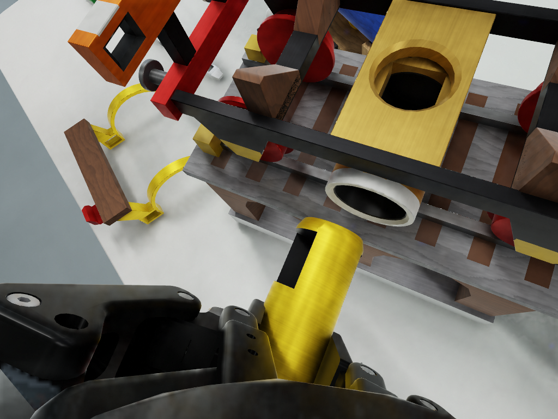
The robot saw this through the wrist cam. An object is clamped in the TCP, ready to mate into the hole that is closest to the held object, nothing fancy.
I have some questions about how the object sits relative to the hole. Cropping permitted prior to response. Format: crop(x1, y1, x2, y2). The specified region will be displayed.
crop(220, 130, 480, 390)
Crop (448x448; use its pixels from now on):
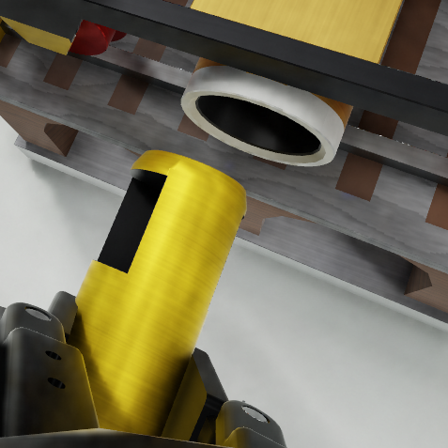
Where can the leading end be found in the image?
[194, 172]
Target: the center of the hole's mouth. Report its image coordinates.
[254, 129]
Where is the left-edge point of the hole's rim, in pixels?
[190, 104]
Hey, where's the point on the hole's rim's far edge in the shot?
[245, 146]
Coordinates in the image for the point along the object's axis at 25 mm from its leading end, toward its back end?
[159, 260]
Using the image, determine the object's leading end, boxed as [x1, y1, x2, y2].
[143, 148, 248, 196]
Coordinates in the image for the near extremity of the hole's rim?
[265, 108]
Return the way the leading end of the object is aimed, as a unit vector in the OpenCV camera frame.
[0.40, -0.89, 0.21]
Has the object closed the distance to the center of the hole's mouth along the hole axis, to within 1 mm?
No
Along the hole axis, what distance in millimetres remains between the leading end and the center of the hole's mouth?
15 mm
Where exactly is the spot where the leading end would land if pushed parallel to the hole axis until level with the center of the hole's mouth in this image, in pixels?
[216, 122]
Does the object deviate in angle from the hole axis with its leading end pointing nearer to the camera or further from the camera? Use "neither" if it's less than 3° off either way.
neither
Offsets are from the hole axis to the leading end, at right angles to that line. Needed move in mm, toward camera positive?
6 mm
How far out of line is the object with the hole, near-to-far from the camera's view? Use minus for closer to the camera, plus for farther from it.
+6 mm
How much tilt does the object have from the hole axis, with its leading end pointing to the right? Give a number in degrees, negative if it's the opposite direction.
-1
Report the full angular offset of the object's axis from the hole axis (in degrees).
1
